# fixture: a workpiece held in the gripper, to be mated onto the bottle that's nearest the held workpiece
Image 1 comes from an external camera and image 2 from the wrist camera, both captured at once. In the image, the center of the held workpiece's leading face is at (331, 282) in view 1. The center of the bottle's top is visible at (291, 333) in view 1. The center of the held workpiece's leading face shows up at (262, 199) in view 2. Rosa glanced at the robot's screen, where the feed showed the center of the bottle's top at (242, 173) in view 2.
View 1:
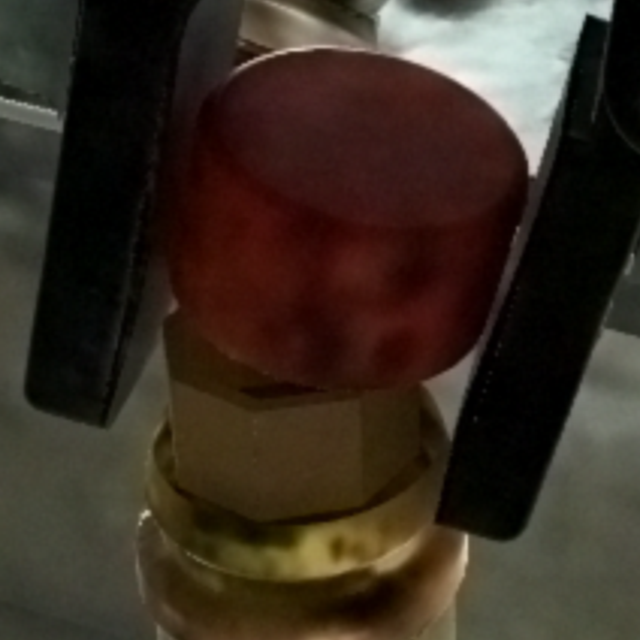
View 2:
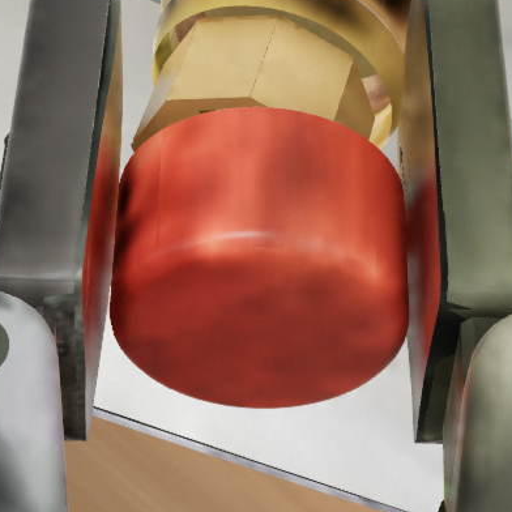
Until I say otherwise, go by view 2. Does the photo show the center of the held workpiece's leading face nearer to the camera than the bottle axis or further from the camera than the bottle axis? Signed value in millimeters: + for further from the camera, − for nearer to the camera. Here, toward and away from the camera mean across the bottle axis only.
-2.2

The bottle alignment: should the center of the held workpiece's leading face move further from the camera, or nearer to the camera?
further

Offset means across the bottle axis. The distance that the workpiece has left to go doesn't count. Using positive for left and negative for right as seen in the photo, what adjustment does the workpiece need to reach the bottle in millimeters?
+2.4 mm

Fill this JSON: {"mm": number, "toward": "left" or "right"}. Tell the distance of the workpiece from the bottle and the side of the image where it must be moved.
{"mm": 2.4, "toward": "left"}

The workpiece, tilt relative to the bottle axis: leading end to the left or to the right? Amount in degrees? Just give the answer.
left, 13°
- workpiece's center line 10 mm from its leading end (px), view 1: (356, 176)
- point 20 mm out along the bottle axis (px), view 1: (281, 101)
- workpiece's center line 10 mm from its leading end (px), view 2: (258, 296)
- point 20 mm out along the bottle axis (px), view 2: (177, 354)
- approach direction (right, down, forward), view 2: [0.17, -0.72, 0.67]
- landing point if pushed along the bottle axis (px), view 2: (273, 167)
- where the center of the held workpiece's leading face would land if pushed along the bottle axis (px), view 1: (332, 324)

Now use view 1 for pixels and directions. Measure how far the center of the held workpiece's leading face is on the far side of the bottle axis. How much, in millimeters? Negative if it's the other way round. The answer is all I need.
1.0

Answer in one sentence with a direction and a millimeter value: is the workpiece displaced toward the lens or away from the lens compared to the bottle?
It is displaced 1.0 mm away from the lens.
